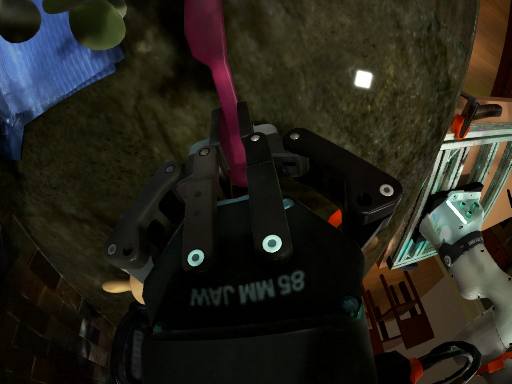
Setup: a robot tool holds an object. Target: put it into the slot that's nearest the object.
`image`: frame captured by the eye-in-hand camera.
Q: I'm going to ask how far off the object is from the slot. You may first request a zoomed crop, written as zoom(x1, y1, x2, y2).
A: zoom(190, 90, 320, 220)
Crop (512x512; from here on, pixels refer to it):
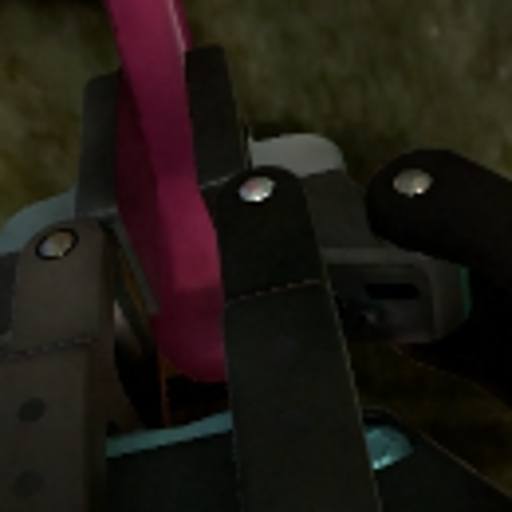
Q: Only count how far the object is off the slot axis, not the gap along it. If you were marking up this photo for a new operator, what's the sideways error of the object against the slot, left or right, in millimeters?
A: Right, 9.6 mm
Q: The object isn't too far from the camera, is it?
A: No, it isn't.
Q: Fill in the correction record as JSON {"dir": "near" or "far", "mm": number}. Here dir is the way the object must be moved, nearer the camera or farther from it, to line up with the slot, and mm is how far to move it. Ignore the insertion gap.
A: {"dir": "far", "mm": 4.4}
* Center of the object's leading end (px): (224, 380)
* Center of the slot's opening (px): (178, 392)
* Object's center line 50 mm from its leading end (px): (170, 158)
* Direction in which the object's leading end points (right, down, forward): [0.16, 0.74, 0.65]
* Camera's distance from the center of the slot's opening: 19.3 cm
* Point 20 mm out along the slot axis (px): (157, 313)
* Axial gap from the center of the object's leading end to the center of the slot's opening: 3.6 mm
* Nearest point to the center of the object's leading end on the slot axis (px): (175, 378)
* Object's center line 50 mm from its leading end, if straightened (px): (174, 156)
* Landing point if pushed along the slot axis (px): (227, 393)
